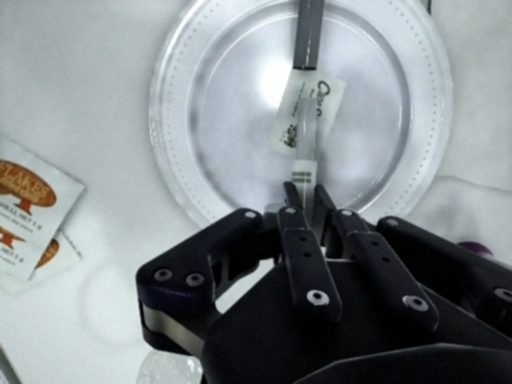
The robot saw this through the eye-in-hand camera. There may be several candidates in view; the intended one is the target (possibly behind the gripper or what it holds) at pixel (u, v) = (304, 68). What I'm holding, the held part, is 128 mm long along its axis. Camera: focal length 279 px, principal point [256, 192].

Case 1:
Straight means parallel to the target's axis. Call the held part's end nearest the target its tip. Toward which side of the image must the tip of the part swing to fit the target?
Right
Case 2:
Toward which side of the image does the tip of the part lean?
Left
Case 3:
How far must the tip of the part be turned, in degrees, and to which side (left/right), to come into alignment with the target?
3 degrees, right
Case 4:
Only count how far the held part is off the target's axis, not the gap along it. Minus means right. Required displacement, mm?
3.8 mm
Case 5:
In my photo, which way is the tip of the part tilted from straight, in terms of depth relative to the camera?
Away from the camera
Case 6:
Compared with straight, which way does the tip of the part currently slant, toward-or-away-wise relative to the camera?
Away from the camera
